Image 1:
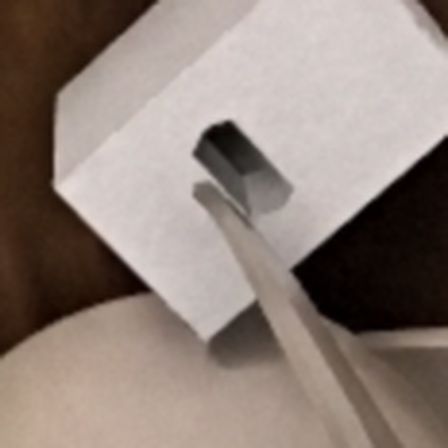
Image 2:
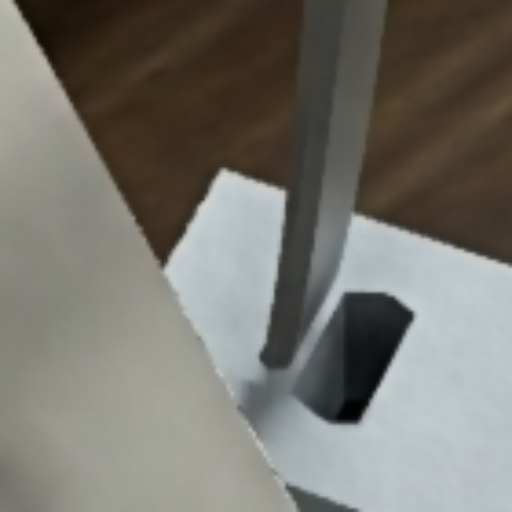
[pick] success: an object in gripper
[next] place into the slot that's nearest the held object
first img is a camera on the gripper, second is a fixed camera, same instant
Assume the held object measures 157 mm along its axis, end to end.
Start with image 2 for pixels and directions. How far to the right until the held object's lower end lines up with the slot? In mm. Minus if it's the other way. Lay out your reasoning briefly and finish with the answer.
Leading end at (296,324), slot at (352,355)
Gap along the axis ≈ 3.5 mm
Pushed straight in, it lands at (297,349)
Its miss has a component of 55.0 px to the left
Scale that way ≈ 13.06 px/mm
Offset = 55.0 / 13.06 = 4.2 mm
So: 4.2
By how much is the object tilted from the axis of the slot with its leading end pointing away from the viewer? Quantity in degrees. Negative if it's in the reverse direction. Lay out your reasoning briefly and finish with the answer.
If it were straight, the object would be seen about 35° from end-on
It's seen about 31° from end-on
Its back end leans 35 - 31 = 4° toward the viewer, so its leading end points away from the viewer
So: 4
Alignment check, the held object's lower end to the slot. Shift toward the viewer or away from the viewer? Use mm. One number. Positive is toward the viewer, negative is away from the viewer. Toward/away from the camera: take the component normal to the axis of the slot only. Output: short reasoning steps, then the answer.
Image 2: leading end at (296,324), slot at (352,355)
Image 1: leading end at (224,211), slot at (242,170)
Let g be the gap along the axis, d the offset away from image 2's camera, and s the offset to the right in image 2
s ≈ -4.2 mm
In image 2 it looks 2.4 mm out along the axis: 0.56 g + 0.83 d + 0.01 s = 2.4
In image 1 it looks 3.9 mm out along the axis: 0.31 g - 0.57 d - 0.76 s = 3.9
Solving: g = 3.4 mm, d = 0.6 mm
So: 0.6
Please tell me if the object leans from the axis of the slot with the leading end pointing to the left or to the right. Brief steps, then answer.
Leading end at (296,324)
30 mm back along its center line: (325,96)
If it were straight, that would be at (288,73)
The difference has a component of 36.9 px to the right
At about 14.97 px/mm, that's 36.9 / 14.97 = 2.5 mm
Its back end leans asin(2.5 / 30) = 5° that way, so its leading end points to the left
So: left
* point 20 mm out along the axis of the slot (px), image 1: (256,229)
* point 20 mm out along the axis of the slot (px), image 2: (351,198)
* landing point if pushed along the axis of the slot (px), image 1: (222,201)
